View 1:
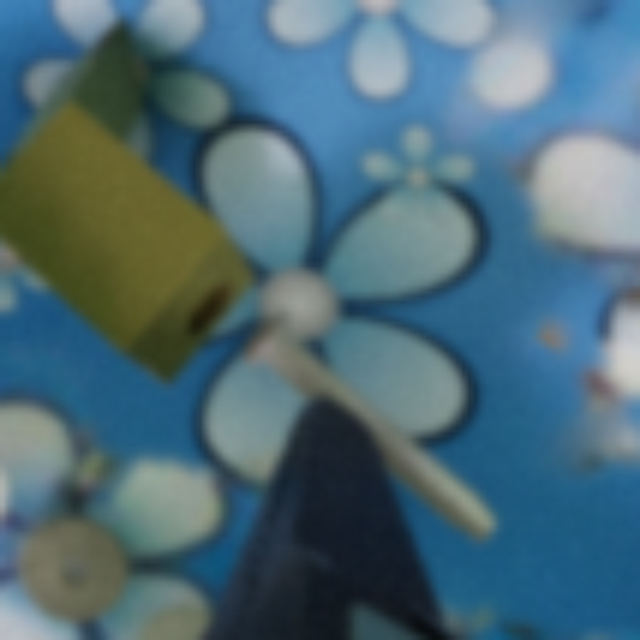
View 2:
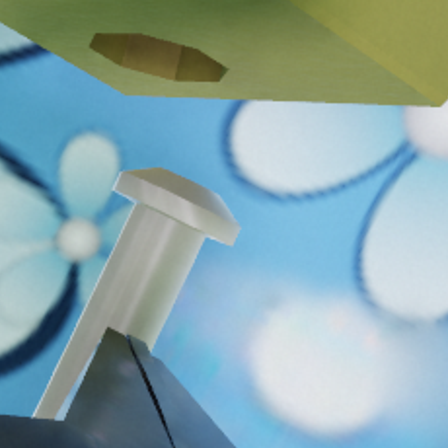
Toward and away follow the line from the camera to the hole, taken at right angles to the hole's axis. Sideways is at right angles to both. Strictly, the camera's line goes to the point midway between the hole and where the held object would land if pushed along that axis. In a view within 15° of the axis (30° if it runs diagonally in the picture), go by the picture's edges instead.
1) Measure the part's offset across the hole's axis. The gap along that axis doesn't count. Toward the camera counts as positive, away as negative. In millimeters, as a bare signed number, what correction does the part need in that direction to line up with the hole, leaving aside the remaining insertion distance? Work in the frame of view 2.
-0.9
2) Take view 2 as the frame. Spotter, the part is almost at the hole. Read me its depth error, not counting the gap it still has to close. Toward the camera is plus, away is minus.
+0.9 mm
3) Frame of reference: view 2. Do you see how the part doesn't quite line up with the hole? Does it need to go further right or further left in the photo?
It needs to go further left.
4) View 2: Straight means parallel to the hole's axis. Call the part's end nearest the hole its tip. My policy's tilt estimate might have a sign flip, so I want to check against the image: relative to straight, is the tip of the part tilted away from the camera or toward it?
The tip is tilted toward the camera.
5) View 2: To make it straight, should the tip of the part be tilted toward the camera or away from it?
The tip should be tilted 10° away from the camera.
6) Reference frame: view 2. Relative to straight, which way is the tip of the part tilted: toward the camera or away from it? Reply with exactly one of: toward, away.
toward
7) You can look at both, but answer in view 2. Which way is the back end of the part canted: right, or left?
It's canted left.
